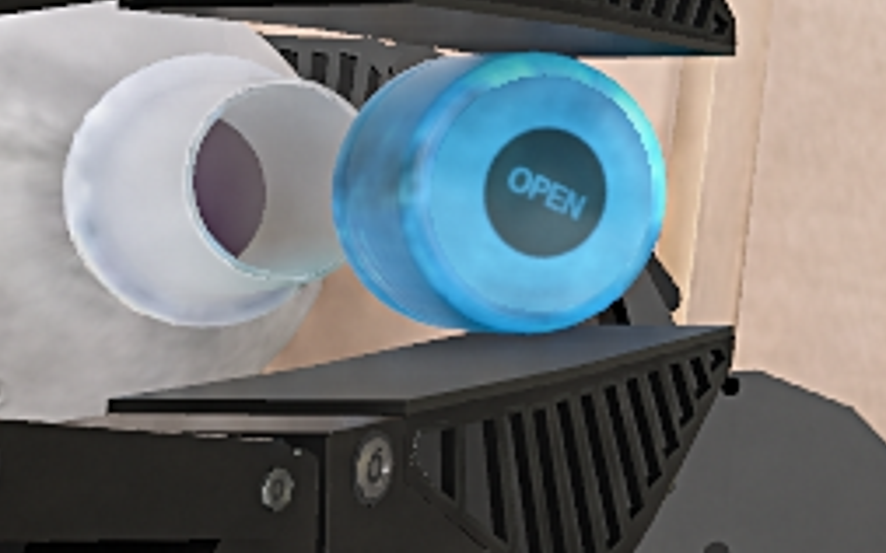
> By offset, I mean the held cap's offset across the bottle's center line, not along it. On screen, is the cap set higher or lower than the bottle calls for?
lower

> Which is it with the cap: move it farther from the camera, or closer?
Move it closer to the camera, 6 mm.

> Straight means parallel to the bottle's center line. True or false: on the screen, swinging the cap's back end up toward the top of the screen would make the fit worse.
False

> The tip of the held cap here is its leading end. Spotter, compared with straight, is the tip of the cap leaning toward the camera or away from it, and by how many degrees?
Away from the camera, 9°

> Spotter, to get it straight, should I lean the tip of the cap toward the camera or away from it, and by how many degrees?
Toward the camera, 9°

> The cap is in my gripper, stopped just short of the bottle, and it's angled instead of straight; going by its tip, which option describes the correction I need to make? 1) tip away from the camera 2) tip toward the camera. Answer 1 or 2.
2
